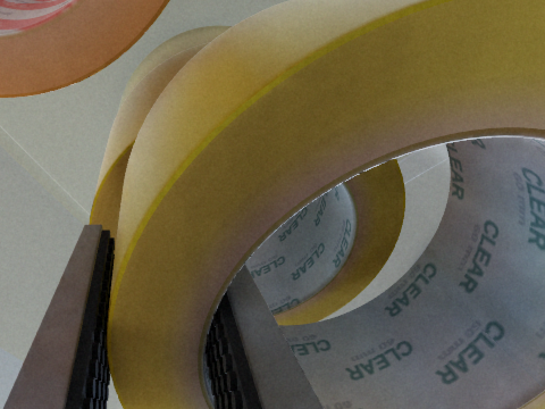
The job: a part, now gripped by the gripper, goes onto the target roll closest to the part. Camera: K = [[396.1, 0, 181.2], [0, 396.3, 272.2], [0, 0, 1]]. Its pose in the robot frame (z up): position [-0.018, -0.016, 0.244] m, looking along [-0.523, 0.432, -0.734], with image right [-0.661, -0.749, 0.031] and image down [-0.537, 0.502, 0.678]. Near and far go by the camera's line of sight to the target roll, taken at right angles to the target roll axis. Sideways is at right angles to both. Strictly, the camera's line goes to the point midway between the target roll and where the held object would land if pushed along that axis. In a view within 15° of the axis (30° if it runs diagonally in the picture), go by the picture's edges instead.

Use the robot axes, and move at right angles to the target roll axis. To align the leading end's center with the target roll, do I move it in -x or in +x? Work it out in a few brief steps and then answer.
Move right ≈ -24.6 mm, along [-0.32, -0.95, 0.00]
Move away from the camera ≈ 14.6 mm, along [-0.95, 0.32, 0.00]
x: -24.6 × -0.32 + 14.6 × -0.95 = -6.0 mm
=> -x
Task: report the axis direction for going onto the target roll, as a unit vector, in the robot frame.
[0.00, 0.00, -1.00]
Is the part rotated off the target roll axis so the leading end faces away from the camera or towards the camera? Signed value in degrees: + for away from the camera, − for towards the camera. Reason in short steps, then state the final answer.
Leading end at (307, 216)
50 mm back along its center line: (383, 313)
If it were straight, that would be at (363, 337)
The difference has a component of 15.4 px towards the camera
At about 2.55 px/mm, that's 15.4 / 2.55 = 6.0 mm
Its rear end leans asin(6.0 / 50) = 7° that way, so its leading end points away from the camera
=> 7
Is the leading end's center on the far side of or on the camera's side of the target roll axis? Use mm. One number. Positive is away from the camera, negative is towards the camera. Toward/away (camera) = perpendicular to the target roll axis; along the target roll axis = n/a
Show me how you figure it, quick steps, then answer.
Leading end at (307, 216), target roll at (244, 250)
Gap along the axis ≈ 11.0 mm
Pushed straight on, it lands at (299, 198)
Its miss has a component of 31.1 px towards the camera
Scale that way ≈ 2.12 px/mm
Offset = 31.1 / 2.12 = 14.7 mm
=> -14.7
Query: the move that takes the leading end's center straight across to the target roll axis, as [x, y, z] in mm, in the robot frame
[-6.0, 28.0, 0.0]
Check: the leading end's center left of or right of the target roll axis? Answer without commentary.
Right
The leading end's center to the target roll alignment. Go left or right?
Left
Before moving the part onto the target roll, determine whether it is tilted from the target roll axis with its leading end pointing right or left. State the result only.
Left
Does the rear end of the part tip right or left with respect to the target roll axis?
Right
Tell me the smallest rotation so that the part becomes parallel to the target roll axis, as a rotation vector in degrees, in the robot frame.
[-8, -5, 0]
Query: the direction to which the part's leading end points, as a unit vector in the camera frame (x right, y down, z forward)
[-0.08, -0.56, 0.83]
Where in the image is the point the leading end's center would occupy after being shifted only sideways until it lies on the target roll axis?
(248, 269)
